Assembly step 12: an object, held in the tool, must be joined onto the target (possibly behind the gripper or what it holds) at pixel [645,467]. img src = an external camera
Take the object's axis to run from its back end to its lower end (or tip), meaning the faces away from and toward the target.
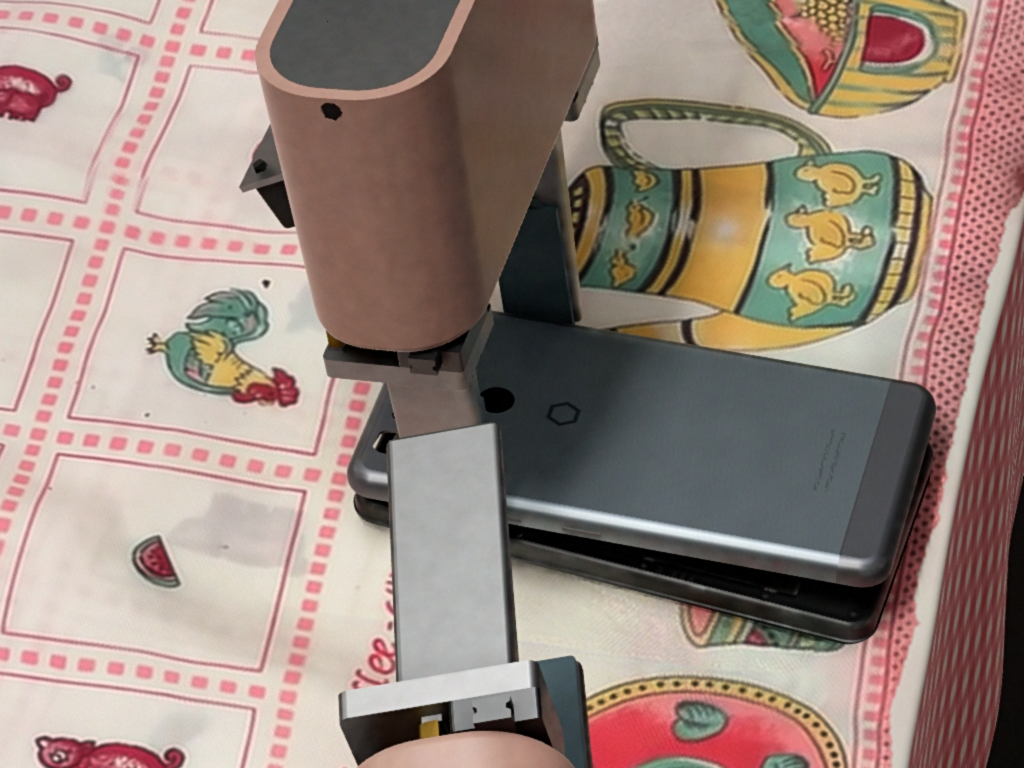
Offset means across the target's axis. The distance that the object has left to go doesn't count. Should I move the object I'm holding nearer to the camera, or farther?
I should move it nearer.
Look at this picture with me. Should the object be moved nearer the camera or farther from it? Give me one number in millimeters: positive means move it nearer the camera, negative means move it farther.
+0.7 mm
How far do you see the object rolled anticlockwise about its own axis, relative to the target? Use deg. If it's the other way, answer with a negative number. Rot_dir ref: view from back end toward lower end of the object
3.5
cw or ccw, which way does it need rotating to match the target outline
cw
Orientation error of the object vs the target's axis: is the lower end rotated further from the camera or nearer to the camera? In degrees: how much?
Nearer, 4.8 degrees
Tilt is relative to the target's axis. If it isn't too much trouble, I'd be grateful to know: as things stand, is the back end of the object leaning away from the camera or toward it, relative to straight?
Away
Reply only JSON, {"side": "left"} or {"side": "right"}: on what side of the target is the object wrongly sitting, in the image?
{"side": "left"}
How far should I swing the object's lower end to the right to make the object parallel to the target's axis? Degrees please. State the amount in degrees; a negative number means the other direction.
-0.5
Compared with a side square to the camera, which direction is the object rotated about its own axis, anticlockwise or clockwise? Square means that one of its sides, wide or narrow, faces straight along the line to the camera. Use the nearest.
Clockwise
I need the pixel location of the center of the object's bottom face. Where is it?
[643, 445]
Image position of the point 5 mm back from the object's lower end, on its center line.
[643, 432]
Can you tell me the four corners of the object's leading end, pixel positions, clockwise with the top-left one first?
[418, 307], [941, 397], [885, 593], [339, 493]
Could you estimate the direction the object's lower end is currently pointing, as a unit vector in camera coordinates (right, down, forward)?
[0.02, 0.72, 0.69]
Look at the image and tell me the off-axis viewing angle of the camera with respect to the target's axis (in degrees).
40.0 degrees
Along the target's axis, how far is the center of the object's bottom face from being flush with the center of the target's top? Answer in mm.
8.7 mm
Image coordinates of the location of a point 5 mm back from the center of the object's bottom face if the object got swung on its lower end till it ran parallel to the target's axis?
[643, 433]
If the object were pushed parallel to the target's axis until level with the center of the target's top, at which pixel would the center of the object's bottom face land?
[643, 465]
